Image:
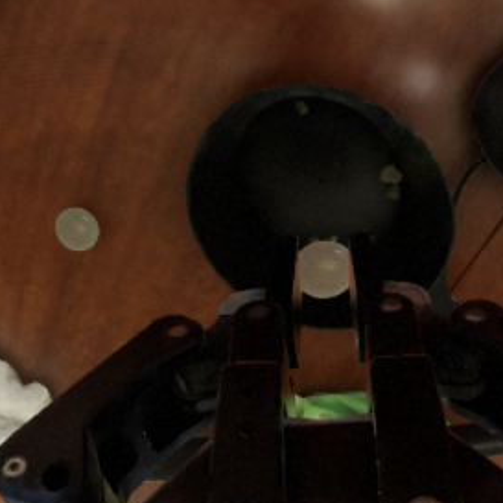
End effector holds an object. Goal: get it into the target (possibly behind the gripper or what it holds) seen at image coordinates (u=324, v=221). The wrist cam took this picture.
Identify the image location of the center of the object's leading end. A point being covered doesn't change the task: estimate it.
[323, 262]

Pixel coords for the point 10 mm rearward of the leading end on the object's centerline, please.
[325, 281]

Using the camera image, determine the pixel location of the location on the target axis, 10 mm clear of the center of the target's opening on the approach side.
[325, 236]

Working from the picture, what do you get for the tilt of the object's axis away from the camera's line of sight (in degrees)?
36

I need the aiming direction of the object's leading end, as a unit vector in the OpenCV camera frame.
[-0.07, -0.57, 0.82]

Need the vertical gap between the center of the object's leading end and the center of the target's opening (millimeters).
8.2

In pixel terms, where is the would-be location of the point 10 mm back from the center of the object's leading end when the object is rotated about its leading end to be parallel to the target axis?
[324, 278]

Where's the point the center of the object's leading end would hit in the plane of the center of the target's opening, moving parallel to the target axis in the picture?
[323, 249]

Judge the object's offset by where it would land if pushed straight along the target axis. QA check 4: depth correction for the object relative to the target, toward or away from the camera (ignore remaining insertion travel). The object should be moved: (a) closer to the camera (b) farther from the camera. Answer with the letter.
a

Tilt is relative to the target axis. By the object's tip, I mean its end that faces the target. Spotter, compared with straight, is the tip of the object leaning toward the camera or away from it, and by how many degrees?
Toward the camera, 6°

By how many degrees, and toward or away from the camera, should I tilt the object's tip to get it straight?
6 degrees, away from the camera.
